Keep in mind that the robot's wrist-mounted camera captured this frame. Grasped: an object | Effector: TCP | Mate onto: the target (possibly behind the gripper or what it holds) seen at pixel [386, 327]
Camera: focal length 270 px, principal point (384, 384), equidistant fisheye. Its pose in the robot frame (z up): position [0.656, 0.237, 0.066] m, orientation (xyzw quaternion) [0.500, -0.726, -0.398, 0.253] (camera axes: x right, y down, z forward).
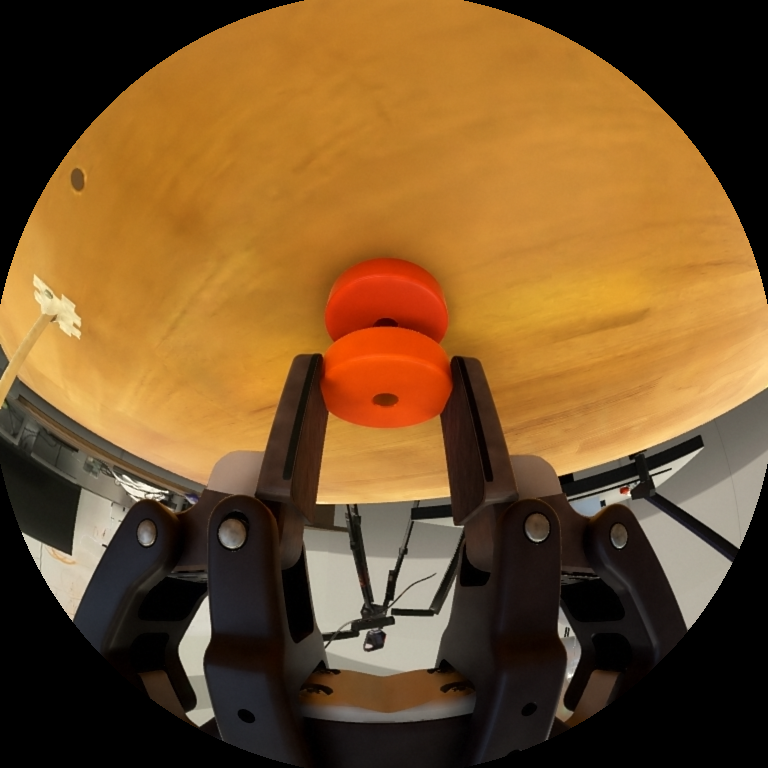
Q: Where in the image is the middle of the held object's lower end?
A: (385, 371)
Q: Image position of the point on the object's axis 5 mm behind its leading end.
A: (385, 386)
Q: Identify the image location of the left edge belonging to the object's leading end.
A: (322, 370)
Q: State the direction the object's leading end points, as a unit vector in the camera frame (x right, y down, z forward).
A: [0.01, -0.83, 0.56]
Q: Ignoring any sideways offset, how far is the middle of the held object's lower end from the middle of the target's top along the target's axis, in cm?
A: 1.10 cm
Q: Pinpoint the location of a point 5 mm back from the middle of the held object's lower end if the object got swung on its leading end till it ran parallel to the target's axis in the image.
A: (385, 386)
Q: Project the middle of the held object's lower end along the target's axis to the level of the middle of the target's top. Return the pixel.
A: (386, 343)
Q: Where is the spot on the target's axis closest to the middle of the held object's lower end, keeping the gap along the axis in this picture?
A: (385, 356)
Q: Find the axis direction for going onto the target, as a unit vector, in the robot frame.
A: [0.00, 0.00, -1.00]
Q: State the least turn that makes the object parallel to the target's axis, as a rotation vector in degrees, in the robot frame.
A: [-1, 0, 0]
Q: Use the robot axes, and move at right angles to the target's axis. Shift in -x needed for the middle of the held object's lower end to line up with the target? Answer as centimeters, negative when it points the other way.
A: -0.63
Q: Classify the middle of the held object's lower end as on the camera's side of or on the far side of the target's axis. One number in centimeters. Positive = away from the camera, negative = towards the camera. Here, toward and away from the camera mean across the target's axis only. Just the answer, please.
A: 0.67
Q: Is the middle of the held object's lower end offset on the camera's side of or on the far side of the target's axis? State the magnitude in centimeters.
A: far side, 0.67 cm
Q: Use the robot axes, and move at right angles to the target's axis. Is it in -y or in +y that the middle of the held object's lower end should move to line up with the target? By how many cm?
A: -y, 0.24 cm
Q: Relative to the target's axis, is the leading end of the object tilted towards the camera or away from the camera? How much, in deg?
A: away, 0.5°
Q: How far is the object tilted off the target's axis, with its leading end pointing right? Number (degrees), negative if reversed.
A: -1.2
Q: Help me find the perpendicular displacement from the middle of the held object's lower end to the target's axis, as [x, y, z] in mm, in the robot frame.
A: [6.3, -2.4, 0.0]
